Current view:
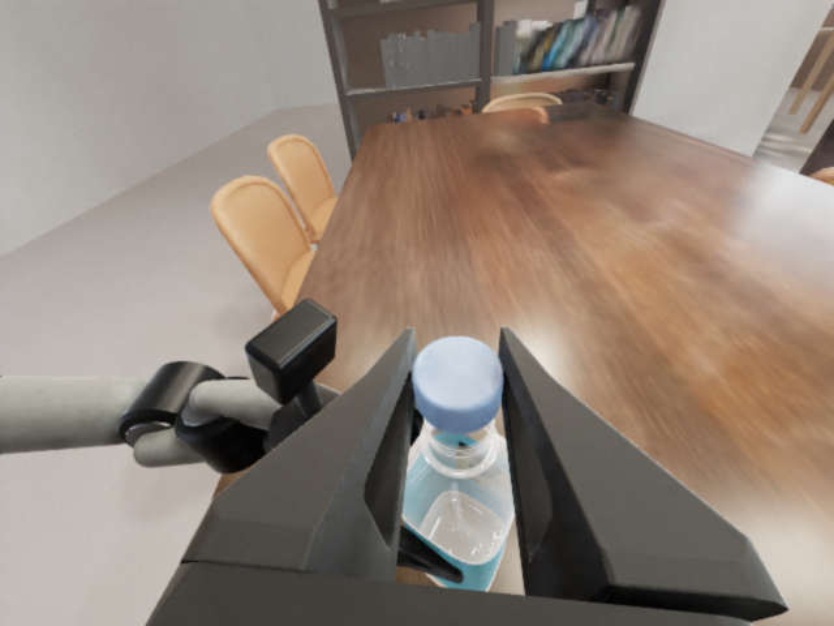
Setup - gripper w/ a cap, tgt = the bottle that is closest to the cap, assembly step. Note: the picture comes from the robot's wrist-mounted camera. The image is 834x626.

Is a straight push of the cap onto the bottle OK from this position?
No. Swing the cap's tail end 5° farther from the camera, pivoting on its leading end. Move the cap 2 mm closer to the camera. Then guide it straight on.
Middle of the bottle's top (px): (458, 415)
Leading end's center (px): (457, 394)
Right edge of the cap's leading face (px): (500, 394)
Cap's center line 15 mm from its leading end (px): (457, 370)
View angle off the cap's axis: 30°
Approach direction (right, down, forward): [0.09, 0.76, 0.64]
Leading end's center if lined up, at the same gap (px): (458, 399)
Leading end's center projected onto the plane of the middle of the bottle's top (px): (457, 410)
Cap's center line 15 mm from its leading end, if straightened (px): (457, 367)
